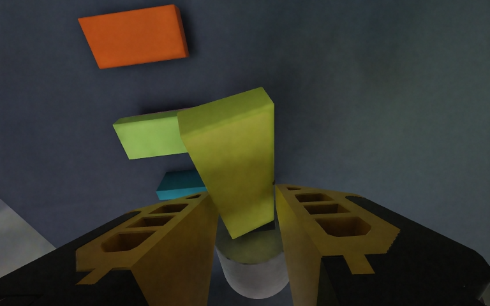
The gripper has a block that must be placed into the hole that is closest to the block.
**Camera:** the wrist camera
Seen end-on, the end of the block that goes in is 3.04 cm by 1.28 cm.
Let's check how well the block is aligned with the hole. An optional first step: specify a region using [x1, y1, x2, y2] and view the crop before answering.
[140, 30, 390, 280]
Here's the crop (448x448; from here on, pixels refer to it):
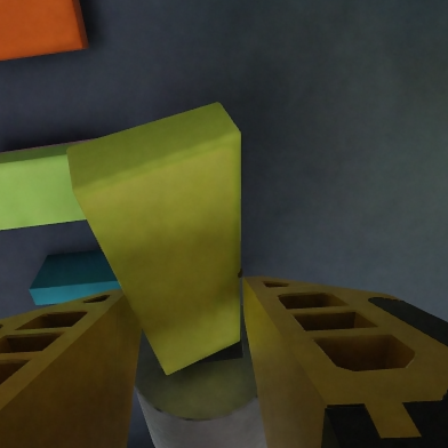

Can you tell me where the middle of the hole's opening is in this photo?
[201, 347]

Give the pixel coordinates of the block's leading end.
[199, 343]

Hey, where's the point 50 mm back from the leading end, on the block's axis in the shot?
[183, 273]

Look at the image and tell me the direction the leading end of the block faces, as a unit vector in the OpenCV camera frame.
[0.11, 0.64, 0.76]

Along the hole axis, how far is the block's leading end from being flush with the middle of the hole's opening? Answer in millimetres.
7.4 mm

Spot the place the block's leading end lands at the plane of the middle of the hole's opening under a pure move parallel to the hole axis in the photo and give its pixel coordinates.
[201, 356]

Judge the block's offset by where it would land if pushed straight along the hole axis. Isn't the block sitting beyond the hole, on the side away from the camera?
No

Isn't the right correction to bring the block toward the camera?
No

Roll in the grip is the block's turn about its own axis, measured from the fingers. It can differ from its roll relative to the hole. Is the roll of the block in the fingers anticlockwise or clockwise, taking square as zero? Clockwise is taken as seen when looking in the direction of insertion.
Anticlockwise

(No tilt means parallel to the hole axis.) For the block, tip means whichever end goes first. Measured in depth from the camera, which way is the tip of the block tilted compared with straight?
Away from the camera

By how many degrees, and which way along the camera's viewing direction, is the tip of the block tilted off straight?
19° away from the camera

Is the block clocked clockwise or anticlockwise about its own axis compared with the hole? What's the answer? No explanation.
Anticlockwise

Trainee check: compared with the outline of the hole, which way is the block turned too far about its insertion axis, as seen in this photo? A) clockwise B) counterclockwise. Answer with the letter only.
B
